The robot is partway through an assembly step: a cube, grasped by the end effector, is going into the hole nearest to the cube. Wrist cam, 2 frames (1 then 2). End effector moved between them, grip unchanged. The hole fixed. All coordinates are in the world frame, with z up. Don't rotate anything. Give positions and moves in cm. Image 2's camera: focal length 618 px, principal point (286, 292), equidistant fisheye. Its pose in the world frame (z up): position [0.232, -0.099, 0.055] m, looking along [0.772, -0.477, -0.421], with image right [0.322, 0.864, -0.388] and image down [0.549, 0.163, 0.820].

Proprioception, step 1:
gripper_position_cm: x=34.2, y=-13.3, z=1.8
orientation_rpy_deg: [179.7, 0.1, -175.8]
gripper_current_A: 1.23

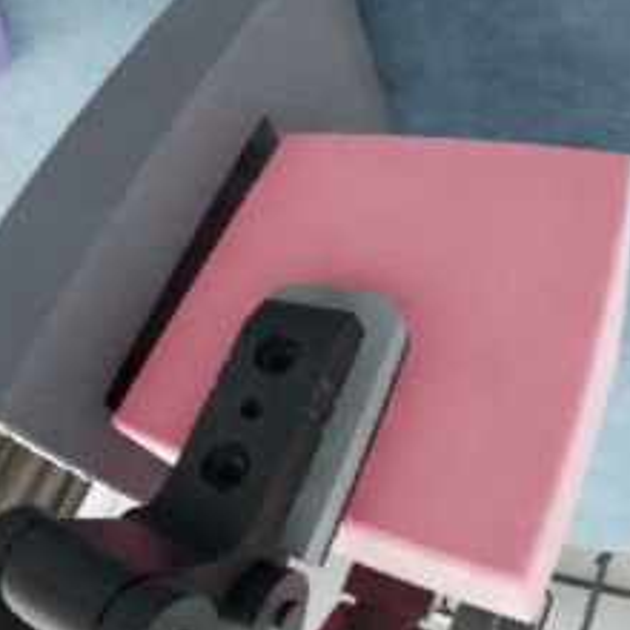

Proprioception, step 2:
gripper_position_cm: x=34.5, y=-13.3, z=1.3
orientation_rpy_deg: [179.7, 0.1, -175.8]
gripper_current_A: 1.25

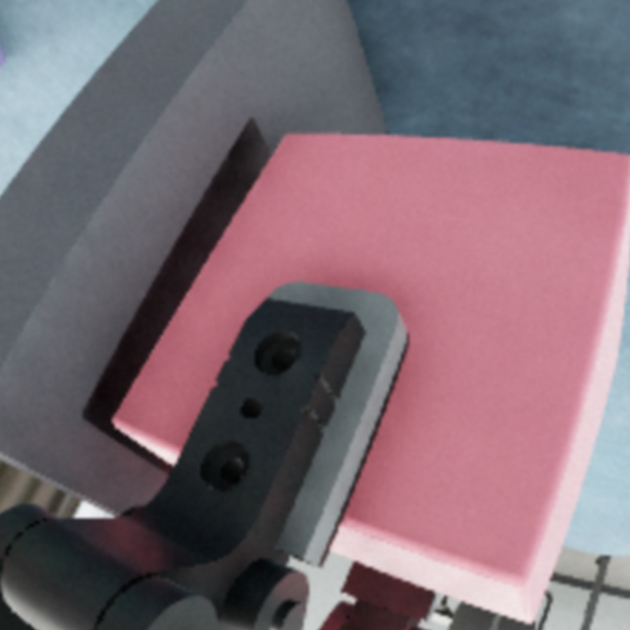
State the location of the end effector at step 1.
x=34.2, y=-13.3, z=1.8

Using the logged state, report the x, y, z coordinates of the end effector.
x=34.5, y=-13.3, z=1.3

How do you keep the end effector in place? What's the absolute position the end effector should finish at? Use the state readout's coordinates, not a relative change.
x=34.5, y=-13.3, z=1.3
